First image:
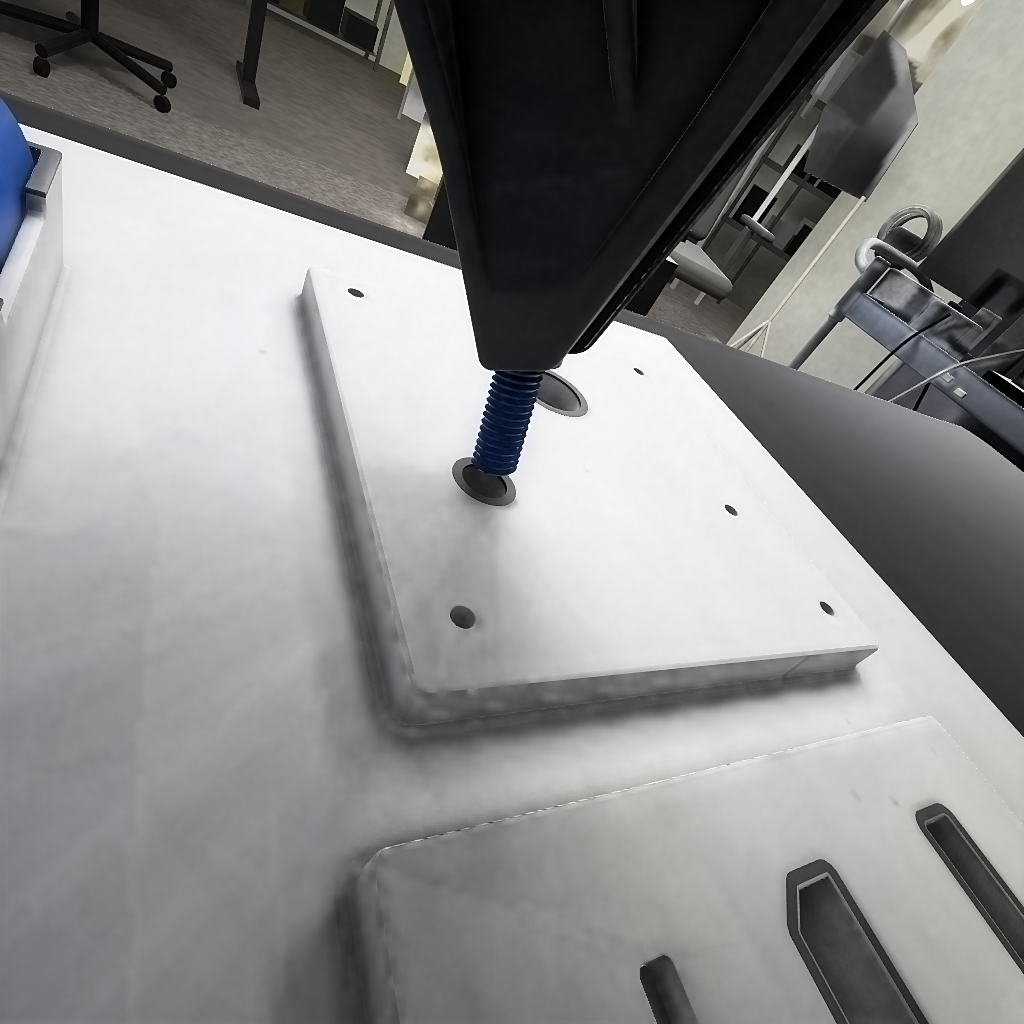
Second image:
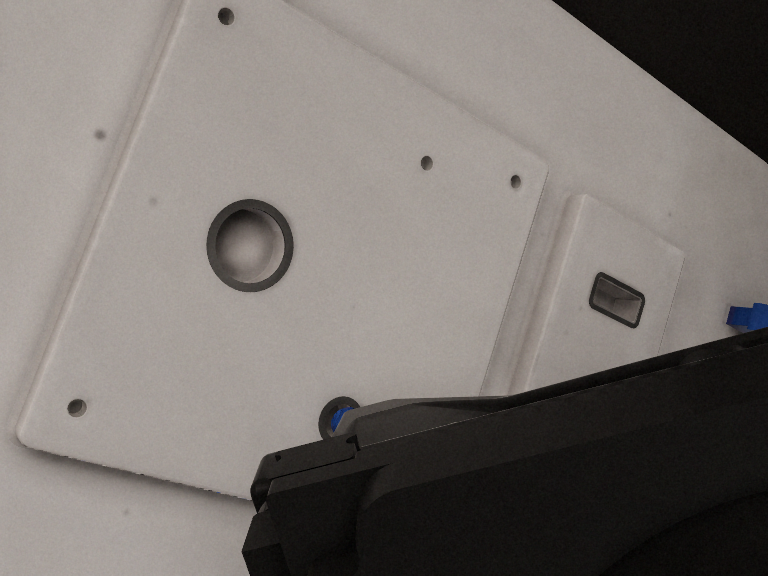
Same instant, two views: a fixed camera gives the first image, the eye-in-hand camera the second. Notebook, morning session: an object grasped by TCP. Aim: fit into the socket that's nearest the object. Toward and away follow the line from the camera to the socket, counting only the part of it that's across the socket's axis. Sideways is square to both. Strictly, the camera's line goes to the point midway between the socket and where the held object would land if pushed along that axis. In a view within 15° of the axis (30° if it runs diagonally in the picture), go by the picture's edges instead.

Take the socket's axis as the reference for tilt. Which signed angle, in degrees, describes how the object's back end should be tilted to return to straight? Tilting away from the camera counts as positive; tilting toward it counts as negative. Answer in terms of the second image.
+12.9°
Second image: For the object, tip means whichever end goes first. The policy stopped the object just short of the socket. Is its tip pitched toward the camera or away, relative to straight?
Its tip is pitched away from the camera.
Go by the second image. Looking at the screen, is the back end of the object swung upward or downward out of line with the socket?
downward
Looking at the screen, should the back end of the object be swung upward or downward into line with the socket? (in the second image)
upward
